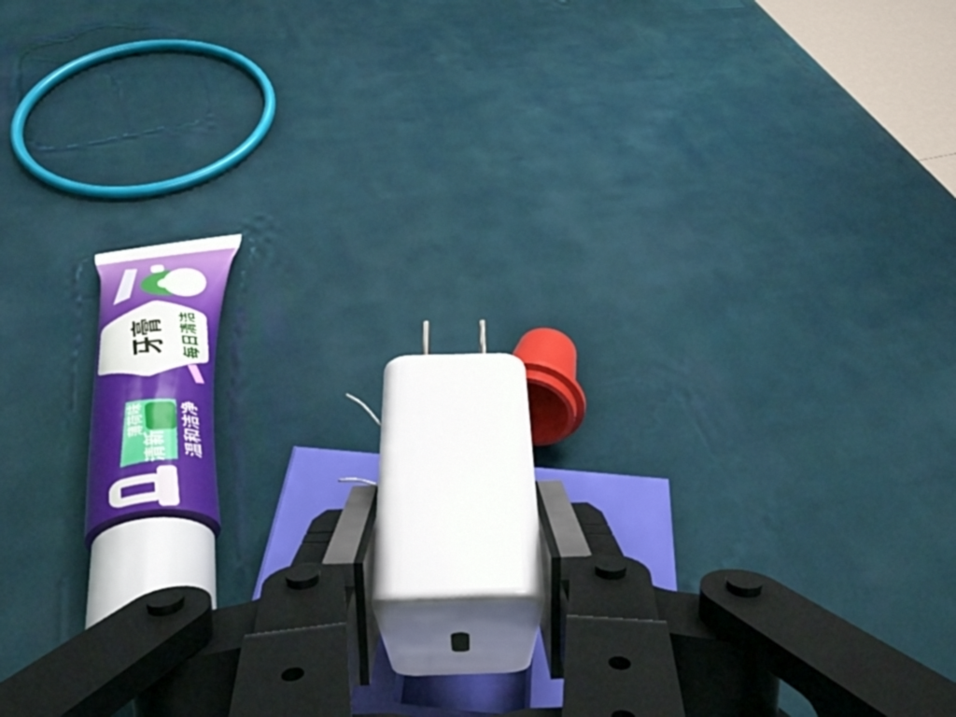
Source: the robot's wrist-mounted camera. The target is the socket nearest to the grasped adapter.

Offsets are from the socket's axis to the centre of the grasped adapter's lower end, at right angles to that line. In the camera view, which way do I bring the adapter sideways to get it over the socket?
To the right

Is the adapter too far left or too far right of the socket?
left

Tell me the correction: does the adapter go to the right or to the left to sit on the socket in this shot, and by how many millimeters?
To the right, 3 millimeters

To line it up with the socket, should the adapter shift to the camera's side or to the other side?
the camera's side

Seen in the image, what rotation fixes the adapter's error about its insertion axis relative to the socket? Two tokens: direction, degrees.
clockwise 7
